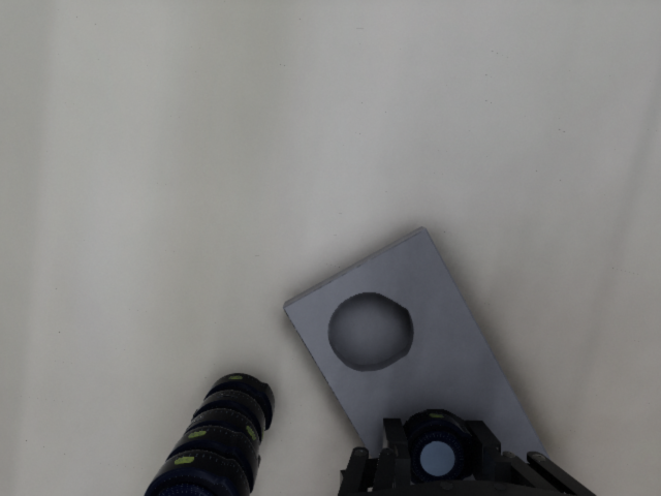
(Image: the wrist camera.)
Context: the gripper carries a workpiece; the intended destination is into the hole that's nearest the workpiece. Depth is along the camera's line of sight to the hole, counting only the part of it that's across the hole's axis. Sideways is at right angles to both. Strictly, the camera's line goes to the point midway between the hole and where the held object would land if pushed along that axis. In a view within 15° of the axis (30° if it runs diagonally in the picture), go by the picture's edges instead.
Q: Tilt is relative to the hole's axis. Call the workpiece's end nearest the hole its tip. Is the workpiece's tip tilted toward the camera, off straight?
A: No.
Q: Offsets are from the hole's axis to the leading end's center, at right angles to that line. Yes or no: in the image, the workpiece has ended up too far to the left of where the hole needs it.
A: Yes
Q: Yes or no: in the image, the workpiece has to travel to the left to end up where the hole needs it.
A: No
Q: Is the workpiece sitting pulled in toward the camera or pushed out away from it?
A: Pulled in toward the camera, 3.2 mm.
